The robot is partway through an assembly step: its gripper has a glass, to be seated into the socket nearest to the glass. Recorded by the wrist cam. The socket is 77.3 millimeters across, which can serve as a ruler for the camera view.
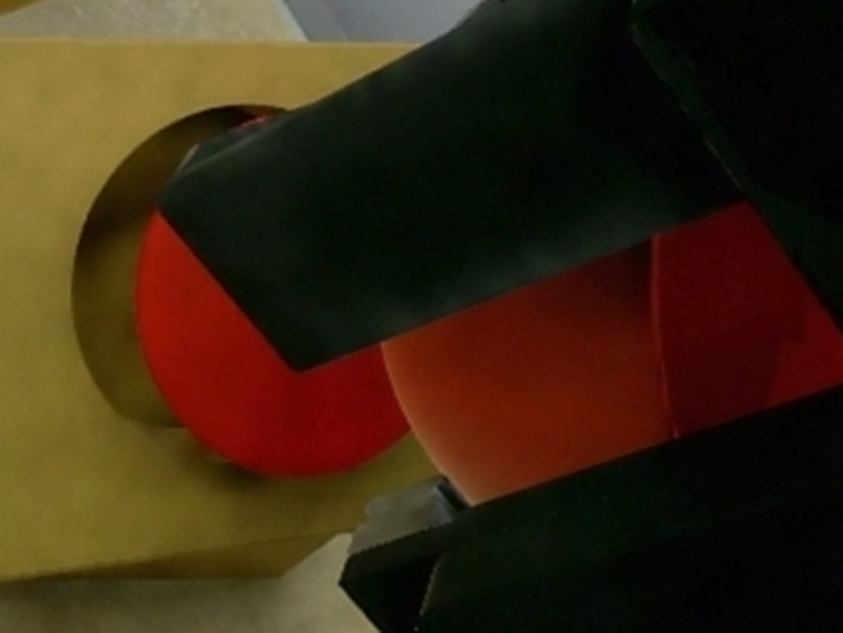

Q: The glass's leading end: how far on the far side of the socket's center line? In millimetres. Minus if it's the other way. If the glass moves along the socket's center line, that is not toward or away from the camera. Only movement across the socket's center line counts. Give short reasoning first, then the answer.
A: Leading end at (304, 292), socket at (246, 282)
Gap along the axis ≈ 12.6 mm
Pushed straight in, it lands at (281, 284)
Its miss has a component of 33.4 px farther from the camera
Scale that way ≈ 4.23 px/mm
Offset = 33.4 / 4.23 = 7.9 mm
Answer: 7.9
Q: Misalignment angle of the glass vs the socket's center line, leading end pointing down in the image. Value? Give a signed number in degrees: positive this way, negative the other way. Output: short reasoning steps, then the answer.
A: Leading end at (304, 292)
50 mm back along its center line: (420, 297)
If it were straight, that would be at (414, 327)
The difference has a component of 30.3 px up in the image
At about 5.61 px/mm, that's 30.3 / 5.61 = 5.4 mm
Its tail end leans asin(5.4 / 50) = 6° that way, so its leading end points down in the image
Answer: 6
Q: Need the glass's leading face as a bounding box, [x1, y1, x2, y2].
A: [133, 114, 458, 475]
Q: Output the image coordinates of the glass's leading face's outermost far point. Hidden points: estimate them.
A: (452, 340)
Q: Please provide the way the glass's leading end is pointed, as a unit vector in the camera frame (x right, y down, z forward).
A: [-0.43, 0.11, 0.89]
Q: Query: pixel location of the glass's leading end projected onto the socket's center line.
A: (268, 289)
